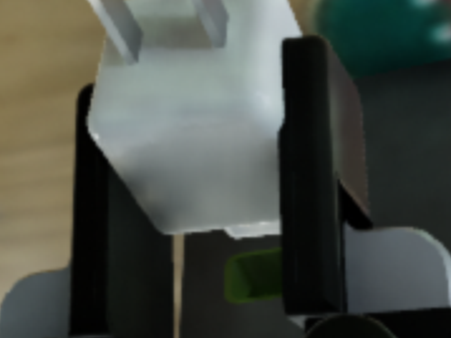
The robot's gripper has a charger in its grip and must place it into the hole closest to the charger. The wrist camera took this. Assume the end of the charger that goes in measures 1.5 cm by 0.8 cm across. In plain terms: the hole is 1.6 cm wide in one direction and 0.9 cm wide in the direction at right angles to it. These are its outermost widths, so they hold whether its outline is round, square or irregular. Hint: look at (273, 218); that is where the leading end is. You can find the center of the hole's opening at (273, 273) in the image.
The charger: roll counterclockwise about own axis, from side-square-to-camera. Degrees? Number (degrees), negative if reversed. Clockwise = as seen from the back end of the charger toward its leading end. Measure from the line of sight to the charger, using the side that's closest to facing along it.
-25
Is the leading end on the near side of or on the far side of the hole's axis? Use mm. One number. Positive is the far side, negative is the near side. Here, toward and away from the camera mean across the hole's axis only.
-2.8
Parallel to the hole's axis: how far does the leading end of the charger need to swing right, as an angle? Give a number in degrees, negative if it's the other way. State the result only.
-1
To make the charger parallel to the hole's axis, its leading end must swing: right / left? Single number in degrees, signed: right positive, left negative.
-1
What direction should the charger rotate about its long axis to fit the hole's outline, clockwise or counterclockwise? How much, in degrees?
Counterclockwise, 4 degrees
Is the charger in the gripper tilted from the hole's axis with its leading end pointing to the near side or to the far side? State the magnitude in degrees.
0 degrees
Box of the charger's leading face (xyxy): [228, 193, 318, 243]
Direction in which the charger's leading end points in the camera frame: [0.41, 0.65, 0.64]
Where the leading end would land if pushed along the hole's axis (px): (301, 274)
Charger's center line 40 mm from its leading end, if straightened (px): (189, 51)
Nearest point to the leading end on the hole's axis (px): (244, 218)
